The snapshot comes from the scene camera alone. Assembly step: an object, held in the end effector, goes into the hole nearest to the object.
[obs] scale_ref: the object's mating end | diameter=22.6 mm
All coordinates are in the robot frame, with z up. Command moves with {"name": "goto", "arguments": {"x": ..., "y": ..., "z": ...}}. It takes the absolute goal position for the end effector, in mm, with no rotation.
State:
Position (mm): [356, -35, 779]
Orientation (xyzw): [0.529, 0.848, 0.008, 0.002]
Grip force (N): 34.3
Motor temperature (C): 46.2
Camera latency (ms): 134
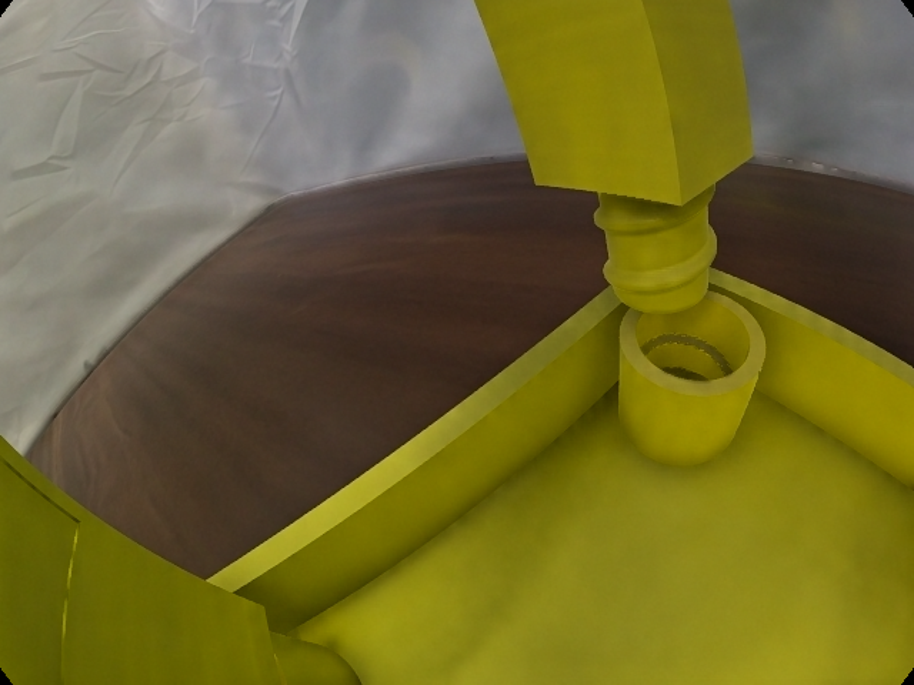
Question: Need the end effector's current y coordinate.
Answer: -35
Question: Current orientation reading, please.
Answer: [0.529, 0.848, 0.008, 0.002]
